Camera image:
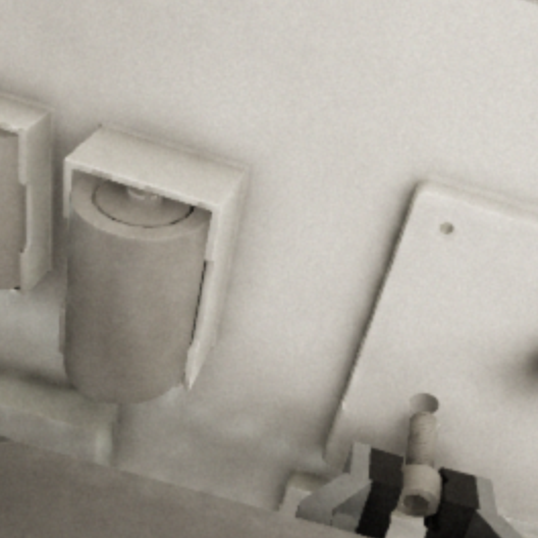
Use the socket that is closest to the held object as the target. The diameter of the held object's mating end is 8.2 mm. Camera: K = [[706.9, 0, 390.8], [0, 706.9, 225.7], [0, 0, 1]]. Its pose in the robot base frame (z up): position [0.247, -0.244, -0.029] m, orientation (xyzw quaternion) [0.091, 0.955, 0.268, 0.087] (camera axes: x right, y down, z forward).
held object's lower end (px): [424, 420]
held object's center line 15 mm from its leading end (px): [419, 462]
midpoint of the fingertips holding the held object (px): [413, 477]
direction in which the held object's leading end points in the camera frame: [0.11, -0.55, 0.83]
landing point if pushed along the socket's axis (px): [424, 413]
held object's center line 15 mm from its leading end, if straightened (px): [419, 461]
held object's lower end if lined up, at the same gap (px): [423, 411]

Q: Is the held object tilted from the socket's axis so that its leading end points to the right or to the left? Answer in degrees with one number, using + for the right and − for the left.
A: 0

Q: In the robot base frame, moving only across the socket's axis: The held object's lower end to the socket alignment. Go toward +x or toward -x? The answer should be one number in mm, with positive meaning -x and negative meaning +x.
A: +0.5

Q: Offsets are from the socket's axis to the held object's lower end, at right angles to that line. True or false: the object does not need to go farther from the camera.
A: True

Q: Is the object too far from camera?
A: Yes

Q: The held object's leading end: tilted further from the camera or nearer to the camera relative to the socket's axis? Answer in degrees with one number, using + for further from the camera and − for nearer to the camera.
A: -2

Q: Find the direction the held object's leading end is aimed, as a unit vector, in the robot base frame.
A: [0.00, -0.03, -1.00]

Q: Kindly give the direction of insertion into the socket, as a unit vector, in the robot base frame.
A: [0.00, 0.00, -1.00]
